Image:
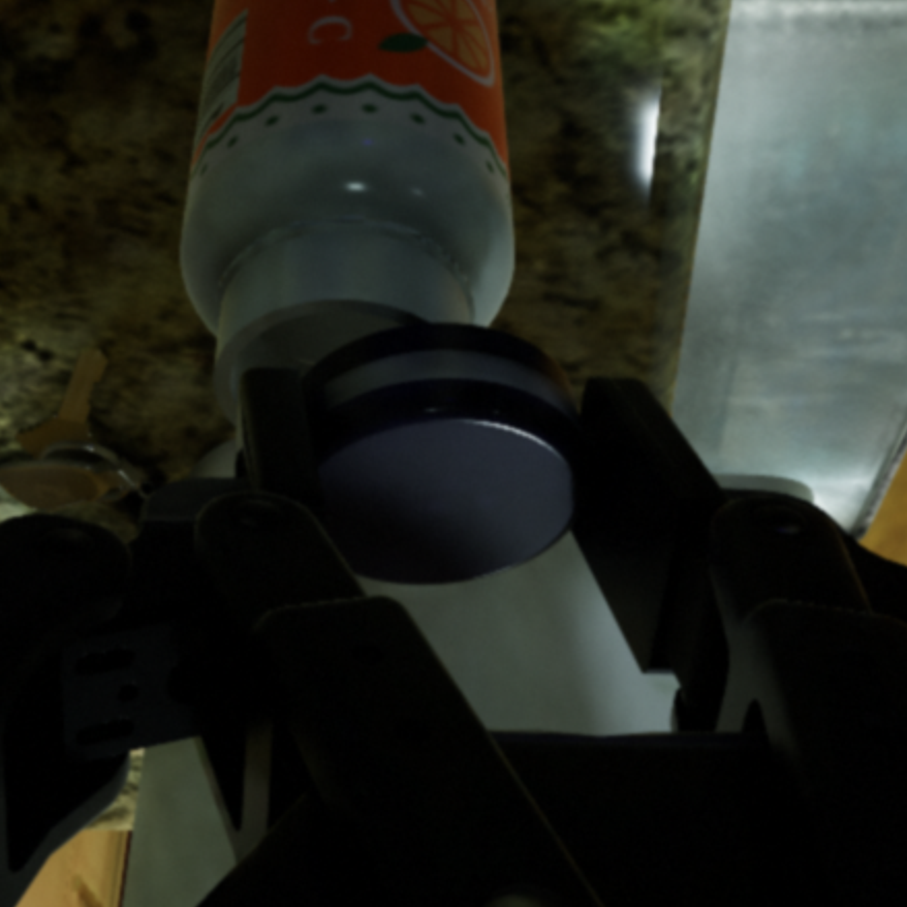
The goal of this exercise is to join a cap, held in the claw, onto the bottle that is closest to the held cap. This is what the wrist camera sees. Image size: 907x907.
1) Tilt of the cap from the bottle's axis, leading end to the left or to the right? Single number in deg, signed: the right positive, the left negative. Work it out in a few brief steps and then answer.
Leading end at (426, 421)
10 mm back along its center line: (432, 479)
If it were straight, that would be at (427, 480)
The difference has a component of 5.0 px to the right
At about 7.66 px/mm, that's 5.0 / 7.66 = 0.7 mm
Its back end leans asin(0.7 / 10) = 4° that way, so its leading end points to the left
Answer: -4
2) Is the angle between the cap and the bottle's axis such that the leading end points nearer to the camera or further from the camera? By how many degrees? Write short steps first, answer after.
Leading end at (426, 421)
10 mm back along its center line: (432, 479)
If it were straight, that would be at (427, 480)
The difference has a component of 0.8 px nearer to the camera
At about 4.47 px/mm, that's 0.8 / 4.47 = 0.2 mm
Its back end leans asin(0.2 / 10) = 1° that way, so its leading end points further from the camera
Answer: 1° further
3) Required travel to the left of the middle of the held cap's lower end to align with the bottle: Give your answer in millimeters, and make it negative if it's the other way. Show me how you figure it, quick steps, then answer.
Leading end at (426, 421), bottle at (341, 388)
Gap along the axis ≈ 4.9 mm
Pushed straight on, it lands at (425, 393)
Its miss has a component of 84.8 px to the right
Scale that way ≈ 7.23 px/mm
Offset = 84.8 / 7.23 = 11.7 mm
Answer: 11.7
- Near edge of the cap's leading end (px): (431, 320)
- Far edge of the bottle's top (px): (343, 466)
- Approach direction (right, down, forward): [0.08, -0.78, 0.62]
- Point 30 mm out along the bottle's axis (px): (334, 572)
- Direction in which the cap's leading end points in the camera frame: [0.01, -0.77, 0.64]
